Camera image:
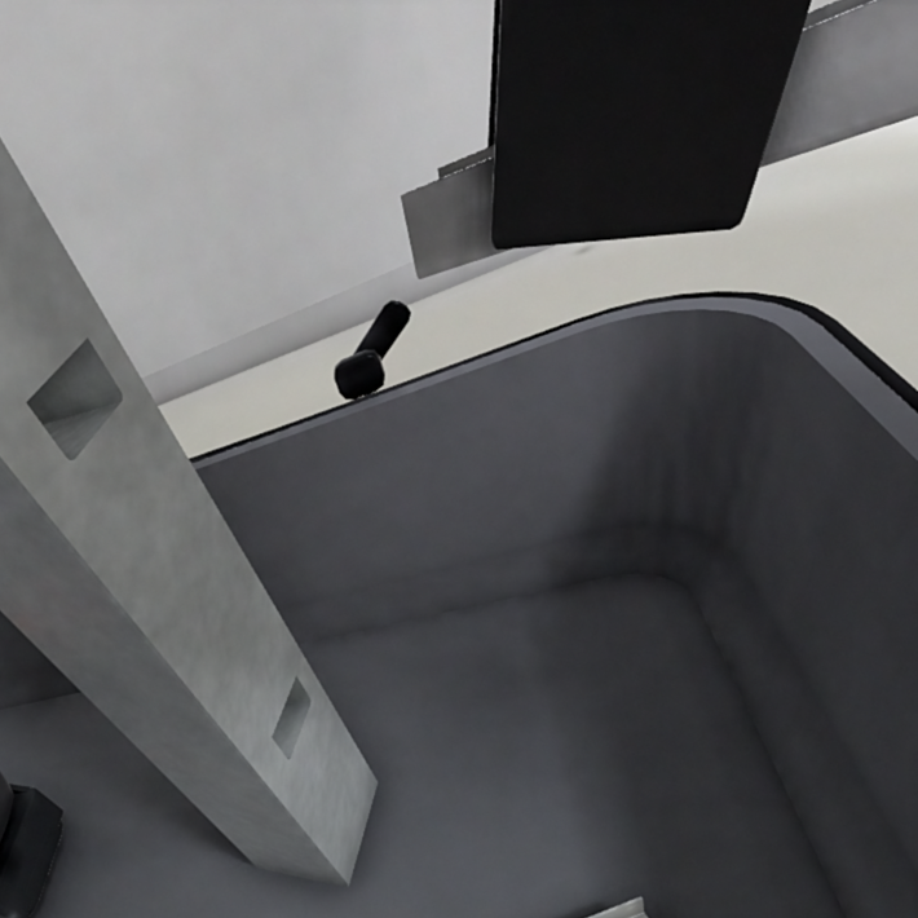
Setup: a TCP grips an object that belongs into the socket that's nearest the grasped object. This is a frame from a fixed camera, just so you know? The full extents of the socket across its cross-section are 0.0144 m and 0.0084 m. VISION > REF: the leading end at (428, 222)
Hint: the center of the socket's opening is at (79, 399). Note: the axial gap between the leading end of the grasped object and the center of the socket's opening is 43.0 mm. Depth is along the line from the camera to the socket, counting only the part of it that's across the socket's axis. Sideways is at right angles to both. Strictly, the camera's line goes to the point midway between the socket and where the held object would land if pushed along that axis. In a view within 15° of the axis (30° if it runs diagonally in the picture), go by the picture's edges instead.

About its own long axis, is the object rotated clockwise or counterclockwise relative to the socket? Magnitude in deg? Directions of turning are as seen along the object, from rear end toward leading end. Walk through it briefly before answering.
Across its leading end, its midline runs from (420, 180) to (435, 262)
Matched to the socket, that would run from (419, 182) to (437, 260)
So it's rolled about 10° clockwise
=> clockwise, 10°

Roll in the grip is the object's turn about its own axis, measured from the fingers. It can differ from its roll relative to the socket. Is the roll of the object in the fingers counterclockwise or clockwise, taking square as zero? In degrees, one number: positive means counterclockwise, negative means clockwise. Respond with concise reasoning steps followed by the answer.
Across its leading end, its midline runs from (420, 180) to (435, 262)
Square in the fingers, that would run from (419, 182) to (437, 260)
So it's rolled about 8° clockwise
=> -8

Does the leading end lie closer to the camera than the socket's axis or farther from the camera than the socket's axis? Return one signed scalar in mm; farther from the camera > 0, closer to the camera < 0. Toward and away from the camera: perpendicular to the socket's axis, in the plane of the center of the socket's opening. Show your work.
Leading end at (428, 222), socket at (79, 399)
Gap along the axis ≈ 43.0 mm
Pushed straight in, it lands at (90, 348)
Its miss has a component of 28.9 px farther from the camera
Scale that way ≈ 5.52 px/mm
Offset = 28.9 / 5.52 = 5.2 mm
=> 5.2

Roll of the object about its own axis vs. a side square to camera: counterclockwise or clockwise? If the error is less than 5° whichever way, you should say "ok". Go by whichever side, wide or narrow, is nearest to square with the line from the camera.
counterclockwise

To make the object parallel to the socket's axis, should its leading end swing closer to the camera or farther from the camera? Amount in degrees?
closer, 1°
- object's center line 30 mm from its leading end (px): (897, 46)
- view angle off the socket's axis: 46°
